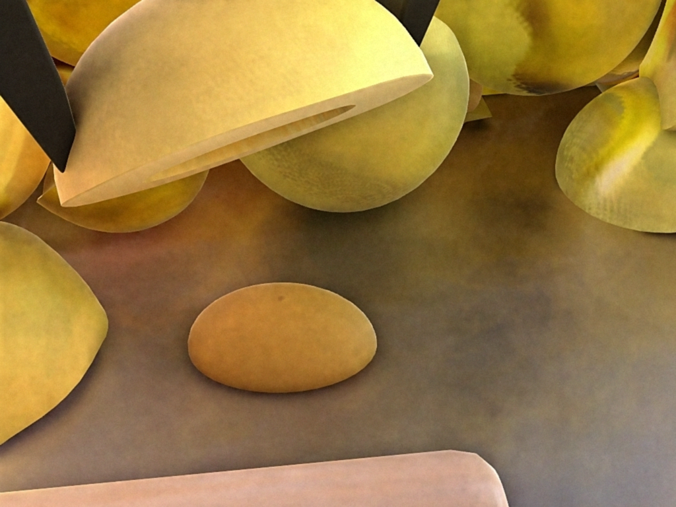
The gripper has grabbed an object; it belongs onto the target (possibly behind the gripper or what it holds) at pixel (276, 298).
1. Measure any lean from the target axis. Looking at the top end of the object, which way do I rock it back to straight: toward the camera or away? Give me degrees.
Toward the camera, 31°
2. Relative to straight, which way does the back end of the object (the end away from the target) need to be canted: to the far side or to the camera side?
Camera side
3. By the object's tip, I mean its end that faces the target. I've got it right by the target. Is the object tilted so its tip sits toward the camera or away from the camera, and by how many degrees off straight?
Tip toward the camera, 31°
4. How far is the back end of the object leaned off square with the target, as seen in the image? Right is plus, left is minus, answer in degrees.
-11°
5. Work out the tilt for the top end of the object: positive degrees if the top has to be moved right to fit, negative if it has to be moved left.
+11°
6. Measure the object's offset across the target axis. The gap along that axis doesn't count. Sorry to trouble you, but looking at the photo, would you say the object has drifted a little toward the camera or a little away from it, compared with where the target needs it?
away
